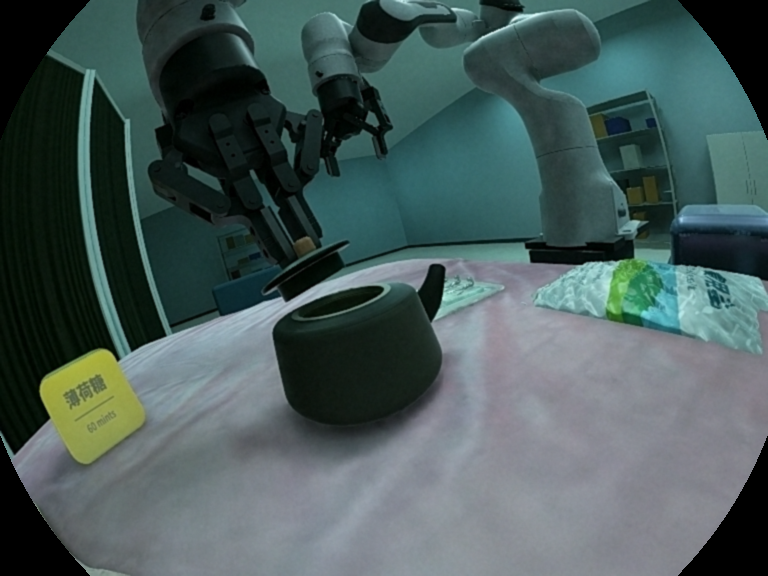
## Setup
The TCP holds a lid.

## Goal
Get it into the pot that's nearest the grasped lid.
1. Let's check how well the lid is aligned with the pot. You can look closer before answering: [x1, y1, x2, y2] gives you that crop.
[250, 180, 440, 370]
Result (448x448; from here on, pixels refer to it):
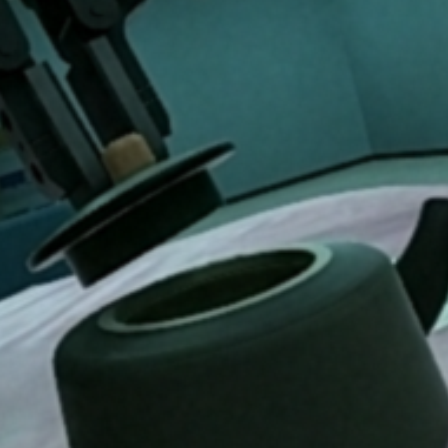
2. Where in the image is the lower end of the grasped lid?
(155, 246)
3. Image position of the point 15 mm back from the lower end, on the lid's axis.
(125, 194)
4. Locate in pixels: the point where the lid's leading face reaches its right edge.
(226, 203)
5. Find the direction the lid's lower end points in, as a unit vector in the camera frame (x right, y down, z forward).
[0.49, 0.86, 0.15]
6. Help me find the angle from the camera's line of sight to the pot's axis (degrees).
78
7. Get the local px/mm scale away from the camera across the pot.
0.9
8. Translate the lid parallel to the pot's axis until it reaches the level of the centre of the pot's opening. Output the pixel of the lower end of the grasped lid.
(168, 287)
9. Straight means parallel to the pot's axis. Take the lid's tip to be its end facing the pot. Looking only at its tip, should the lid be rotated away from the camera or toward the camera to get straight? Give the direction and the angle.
Away from the camera, 6°
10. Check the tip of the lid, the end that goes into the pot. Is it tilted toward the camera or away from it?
Toward the camera
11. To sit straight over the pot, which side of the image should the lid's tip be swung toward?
Left
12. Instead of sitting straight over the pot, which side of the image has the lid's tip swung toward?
Right
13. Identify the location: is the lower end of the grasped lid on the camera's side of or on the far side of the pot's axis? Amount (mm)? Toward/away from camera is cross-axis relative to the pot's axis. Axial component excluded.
Hard to tell from this view: probably between 2 mm to the far side and 14 mm to the far side. A closer look or another angle would help.
